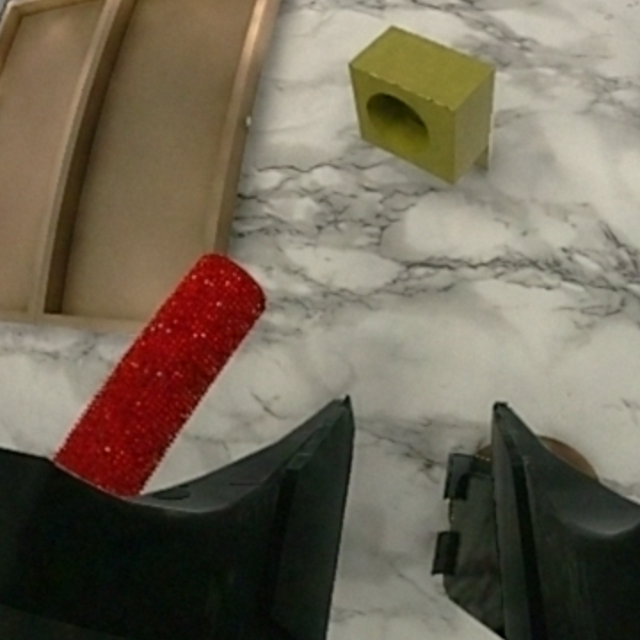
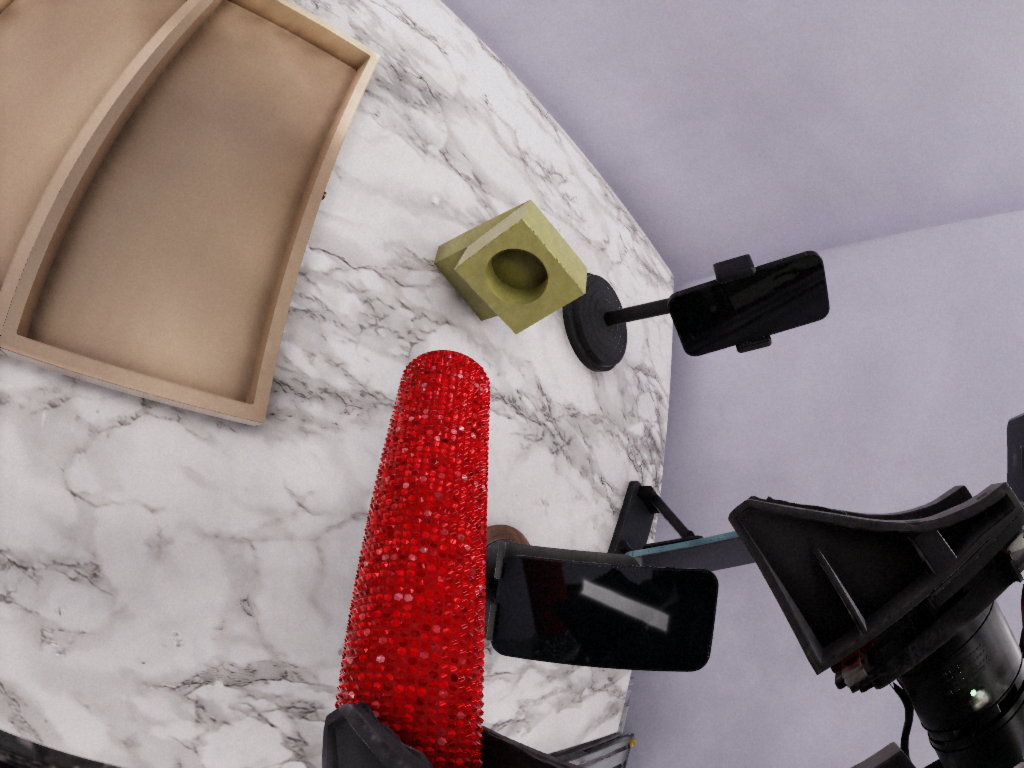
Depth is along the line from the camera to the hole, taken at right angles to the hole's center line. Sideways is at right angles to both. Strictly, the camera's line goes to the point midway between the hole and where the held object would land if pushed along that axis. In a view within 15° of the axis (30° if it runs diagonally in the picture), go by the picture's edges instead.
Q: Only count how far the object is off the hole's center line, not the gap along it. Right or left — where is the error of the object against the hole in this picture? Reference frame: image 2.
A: Left

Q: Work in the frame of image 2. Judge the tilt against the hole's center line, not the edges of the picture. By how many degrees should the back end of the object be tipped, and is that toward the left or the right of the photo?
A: 9.7°, toward the left.

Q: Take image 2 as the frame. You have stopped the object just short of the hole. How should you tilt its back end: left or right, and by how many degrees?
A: Left, 9.7°

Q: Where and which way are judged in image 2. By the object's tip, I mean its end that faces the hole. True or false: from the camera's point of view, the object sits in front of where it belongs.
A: True

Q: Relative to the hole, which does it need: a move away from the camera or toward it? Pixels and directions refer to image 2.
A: away

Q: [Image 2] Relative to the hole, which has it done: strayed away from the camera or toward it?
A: toward

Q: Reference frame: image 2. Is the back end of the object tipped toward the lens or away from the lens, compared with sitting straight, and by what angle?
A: Toward the lens, 4.0°
